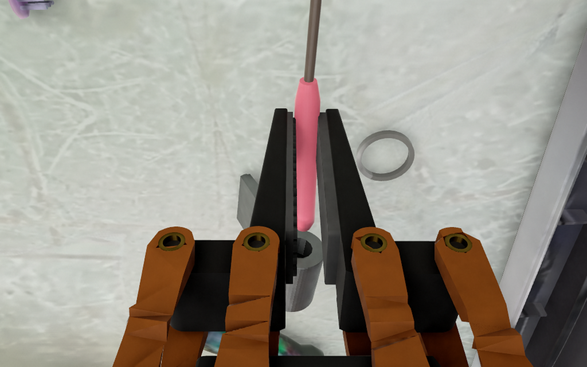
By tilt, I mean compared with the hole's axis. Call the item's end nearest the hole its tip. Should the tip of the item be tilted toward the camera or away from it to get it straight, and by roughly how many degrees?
Toward the camera, 5°
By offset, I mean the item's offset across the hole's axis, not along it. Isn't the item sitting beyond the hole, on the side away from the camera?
Yes
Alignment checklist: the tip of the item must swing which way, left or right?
left
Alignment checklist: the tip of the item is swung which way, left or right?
right
